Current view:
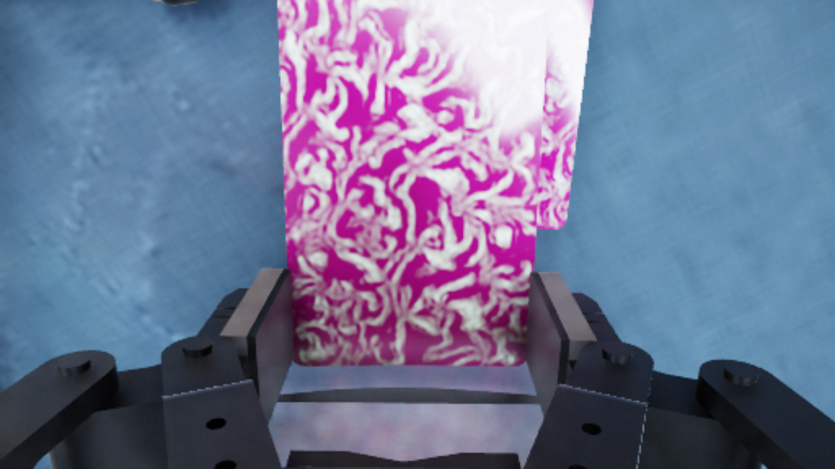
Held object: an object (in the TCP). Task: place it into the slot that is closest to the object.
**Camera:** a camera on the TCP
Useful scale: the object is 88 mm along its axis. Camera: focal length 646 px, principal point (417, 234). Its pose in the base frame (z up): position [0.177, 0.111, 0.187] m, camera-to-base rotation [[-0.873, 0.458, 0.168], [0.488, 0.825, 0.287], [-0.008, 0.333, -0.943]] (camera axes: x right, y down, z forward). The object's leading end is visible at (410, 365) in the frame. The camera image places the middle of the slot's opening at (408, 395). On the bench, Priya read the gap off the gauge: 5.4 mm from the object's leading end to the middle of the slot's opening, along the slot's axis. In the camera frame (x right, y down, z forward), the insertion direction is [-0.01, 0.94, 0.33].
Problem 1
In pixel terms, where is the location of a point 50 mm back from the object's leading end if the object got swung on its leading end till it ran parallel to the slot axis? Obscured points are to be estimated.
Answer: (412, 163)
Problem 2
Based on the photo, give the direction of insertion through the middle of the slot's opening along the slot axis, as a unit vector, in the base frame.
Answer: [0.50, 0.87, 0.00]
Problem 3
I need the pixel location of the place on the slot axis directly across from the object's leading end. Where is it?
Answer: (409, 375)
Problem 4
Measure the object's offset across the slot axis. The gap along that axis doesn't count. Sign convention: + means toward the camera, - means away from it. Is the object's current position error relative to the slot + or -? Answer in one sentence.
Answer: The error is -.
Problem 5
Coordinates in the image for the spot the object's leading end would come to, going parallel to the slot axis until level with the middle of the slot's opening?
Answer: (409, 385)
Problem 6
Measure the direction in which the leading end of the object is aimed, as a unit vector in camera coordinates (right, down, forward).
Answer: [-0.01, 0.97, 0.24]
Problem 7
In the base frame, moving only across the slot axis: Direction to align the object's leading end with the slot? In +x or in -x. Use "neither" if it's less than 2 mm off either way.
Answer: neither
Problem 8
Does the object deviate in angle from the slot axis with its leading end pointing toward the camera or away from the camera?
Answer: toward
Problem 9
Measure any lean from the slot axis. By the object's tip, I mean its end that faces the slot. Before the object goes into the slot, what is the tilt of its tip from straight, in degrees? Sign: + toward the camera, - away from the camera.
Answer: +6°
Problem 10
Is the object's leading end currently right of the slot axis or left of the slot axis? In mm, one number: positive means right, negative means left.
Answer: 0.2
